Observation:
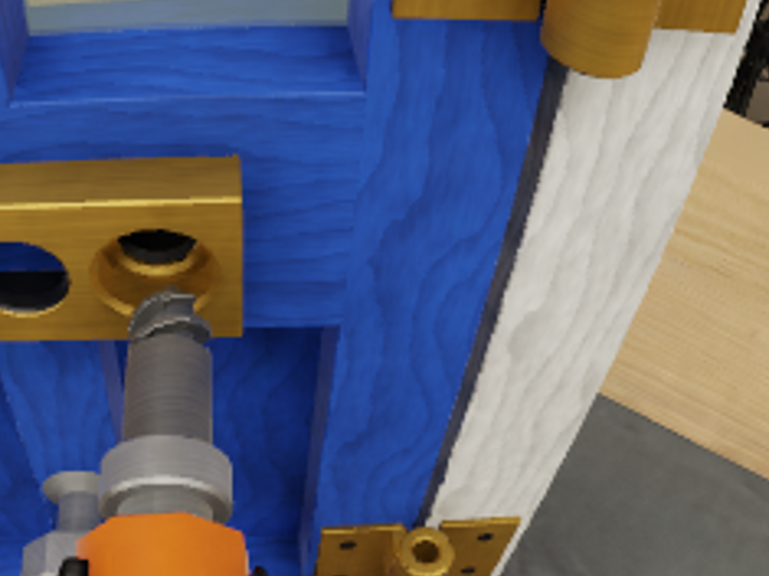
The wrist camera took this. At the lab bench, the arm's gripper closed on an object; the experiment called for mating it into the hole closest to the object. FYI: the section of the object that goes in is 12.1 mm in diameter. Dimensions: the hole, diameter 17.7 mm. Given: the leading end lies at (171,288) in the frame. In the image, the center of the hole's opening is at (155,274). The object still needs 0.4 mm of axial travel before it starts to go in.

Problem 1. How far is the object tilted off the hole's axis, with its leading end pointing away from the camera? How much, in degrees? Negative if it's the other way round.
0
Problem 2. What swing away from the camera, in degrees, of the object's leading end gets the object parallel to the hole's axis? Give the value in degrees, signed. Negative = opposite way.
0
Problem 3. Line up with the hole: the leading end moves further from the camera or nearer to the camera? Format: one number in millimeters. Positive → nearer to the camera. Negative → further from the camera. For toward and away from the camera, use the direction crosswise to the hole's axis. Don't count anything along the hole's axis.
2.4
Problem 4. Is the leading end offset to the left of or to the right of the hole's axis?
right
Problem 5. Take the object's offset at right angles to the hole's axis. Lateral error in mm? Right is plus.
2.5 mm
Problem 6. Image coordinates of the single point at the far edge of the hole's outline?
(154,314)
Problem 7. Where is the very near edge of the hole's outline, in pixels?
(156,231)
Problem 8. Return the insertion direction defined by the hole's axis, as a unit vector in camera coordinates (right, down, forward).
[0.01, -0.74, 0.68]
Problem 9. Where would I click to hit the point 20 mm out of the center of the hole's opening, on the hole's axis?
(150,383)
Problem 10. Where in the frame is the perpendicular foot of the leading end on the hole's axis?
(155,277)
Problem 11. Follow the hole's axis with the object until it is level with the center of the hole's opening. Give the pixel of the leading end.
(171,286)
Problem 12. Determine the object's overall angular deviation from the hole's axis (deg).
0°
